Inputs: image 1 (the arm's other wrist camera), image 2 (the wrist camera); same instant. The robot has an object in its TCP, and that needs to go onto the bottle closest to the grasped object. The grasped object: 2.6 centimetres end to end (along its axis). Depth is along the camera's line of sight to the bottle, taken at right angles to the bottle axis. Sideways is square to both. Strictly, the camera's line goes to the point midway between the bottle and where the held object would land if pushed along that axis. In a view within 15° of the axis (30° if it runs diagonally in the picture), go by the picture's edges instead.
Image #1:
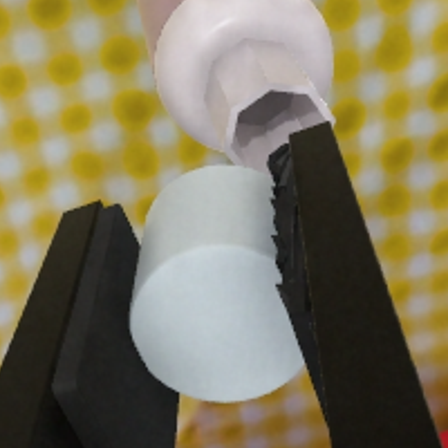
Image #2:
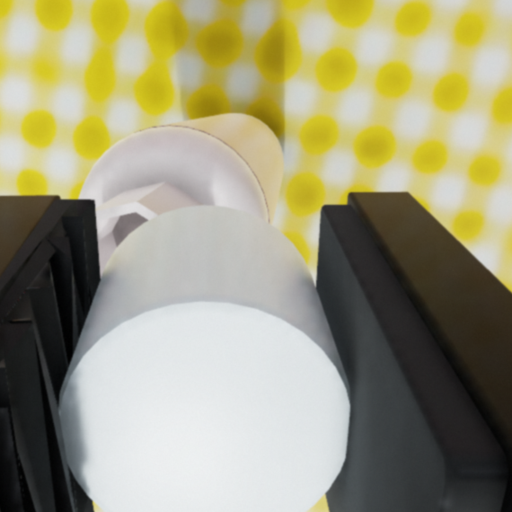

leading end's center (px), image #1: (224, 237)
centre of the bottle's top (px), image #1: (279, 134)
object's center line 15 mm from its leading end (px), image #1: (223, 287)
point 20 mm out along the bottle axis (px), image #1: (306, 188)
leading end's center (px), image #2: (207, 311)
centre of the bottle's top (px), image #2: (129, 271)
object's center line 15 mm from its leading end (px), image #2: (206, 374)
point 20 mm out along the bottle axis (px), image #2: (90, 312)
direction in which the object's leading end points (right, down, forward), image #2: [-0.02, -0.48, 0.88]
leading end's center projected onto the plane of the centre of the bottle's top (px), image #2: (228, 266)
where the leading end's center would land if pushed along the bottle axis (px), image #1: (204, 172)
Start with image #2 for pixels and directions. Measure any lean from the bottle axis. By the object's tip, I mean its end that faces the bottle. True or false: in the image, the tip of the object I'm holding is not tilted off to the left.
False
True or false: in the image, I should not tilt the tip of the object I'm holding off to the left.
True
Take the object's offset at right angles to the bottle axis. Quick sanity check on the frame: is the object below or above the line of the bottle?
Above
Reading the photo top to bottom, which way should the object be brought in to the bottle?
Toward the bottom
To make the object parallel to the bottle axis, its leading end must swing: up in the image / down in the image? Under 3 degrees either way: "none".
down
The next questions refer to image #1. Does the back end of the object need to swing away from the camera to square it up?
Yes
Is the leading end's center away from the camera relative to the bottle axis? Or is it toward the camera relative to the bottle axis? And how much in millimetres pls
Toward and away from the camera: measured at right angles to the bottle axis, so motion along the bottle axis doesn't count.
away, 2 mm
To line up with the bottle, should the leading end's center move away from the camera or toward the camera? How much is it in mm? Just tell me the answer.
toward, 2 mm
